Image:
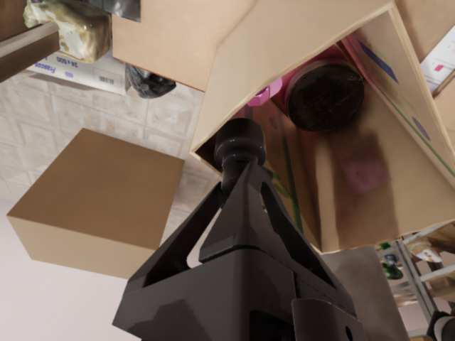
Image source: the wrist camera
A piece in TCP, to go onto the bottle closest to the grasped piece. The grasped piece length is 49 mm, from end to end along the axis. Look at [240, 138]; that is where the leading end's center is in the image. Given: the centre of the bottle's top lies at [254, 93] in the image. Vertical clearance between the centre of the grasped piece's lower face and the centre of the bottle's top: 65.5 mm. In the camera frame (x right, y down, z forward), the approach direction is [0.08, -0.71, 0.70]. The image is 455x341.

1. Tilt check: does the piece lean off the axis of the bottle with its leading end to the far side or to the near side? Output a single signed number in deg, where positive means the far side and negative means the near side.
+0.1
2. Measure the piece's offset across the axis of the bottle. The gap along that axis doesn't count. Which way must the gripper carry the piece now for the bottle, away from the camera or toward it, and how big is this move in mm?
Toward the camera, 1.6 mm.
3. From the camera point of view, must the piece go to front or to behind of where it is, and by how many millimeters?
To front, 1.6 mm
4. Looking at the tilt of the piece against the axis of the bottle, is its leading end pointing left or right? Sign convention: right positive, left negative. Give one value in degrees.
-1.0
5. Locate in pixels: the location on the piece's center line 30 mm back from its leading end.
[239, 166]
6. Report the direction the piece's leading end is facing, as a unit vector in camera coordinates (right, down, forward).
[0.06, -0.71, 0.70]
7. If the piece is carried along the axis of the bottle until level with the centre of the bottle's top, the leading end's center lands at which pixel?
[243, 95]
